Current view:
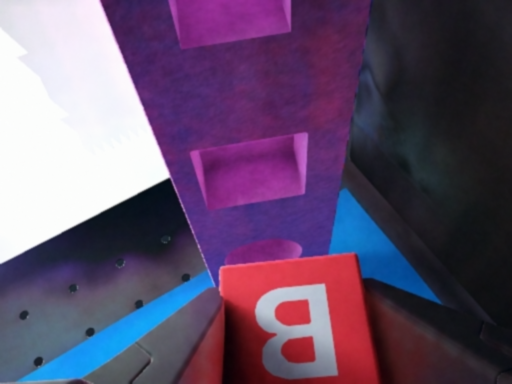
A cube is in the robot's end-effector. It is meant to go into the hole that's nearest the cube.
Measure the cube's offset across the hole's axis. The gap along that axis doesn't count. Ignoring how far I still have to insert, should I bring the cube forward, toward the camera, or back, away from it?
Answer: I should bring it back.
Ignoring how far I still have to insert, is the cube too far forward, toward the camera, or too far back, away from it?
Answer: It's too far forward.
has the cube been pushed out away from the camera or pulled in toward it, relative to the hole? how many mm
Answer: pulled in toward the camera, 4.2 mm
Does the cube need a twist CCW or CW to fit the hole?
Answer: It needs a 3° twist CW.
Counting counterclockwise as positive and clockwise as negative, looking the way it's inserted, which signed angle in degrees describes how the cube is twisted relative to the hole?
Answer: 3°
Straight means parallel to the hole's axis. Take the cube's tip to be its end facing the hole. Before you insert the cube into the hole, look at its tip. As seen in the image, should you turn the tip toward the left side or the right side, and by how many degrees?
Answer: The left side, 6 degrees
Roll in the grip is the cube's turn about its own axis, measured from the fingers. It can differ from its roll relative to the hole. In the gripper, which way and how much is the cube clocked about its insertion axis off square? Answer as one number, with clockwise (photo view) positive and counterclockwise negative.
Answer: -6°
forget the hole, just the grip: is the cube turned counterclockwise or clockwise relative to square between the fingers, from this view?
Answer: counterclockwise
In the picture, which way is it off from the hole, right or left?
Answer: right
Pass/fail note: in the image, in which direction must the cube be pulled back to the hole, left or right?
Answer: Left
